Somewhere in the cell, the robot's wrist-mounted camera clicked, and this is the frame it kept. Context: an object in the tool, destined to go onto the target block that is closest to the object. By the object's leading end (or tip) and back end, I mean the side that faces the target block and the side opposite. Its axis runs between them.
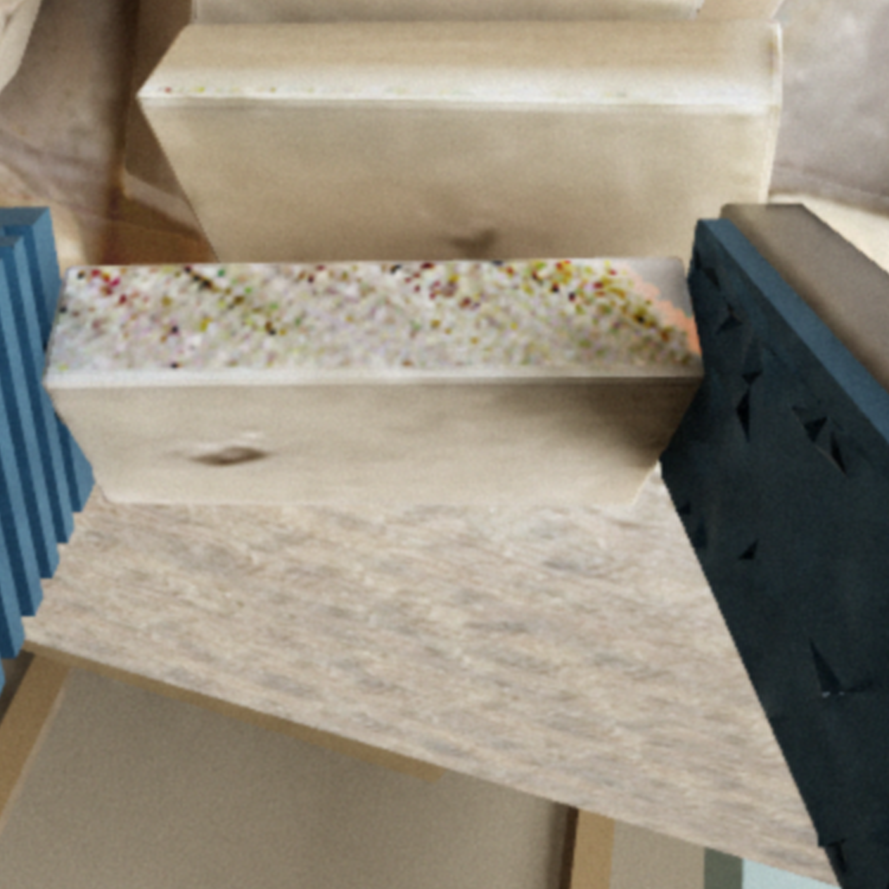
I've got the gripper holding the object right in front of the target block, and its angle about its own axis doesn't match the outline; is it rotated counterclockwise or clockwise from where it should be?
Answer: It's rotated 10° clockwise from where it should be.
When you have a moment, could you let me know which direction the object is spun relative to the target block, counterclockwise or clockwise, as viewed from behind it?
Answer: Clockwise
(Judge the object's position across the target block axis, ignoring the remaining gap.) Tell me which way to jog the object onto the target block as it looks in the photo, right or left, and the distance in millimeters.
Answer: Right, 2.8 millimeters
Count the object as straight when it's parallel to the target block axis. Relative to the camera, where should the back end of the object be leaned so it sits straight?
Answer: Toward the camera
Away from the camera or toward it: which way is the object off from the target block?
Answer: away
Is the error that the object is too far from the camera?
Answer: Yes
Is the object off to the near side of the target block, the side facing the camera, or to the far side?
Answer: far
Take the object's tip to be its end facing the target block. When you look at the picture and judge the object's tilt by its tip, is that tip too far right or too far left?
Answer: The tip is too far left.
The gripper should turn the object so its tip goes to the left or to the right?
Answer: So the tip goes to the right.
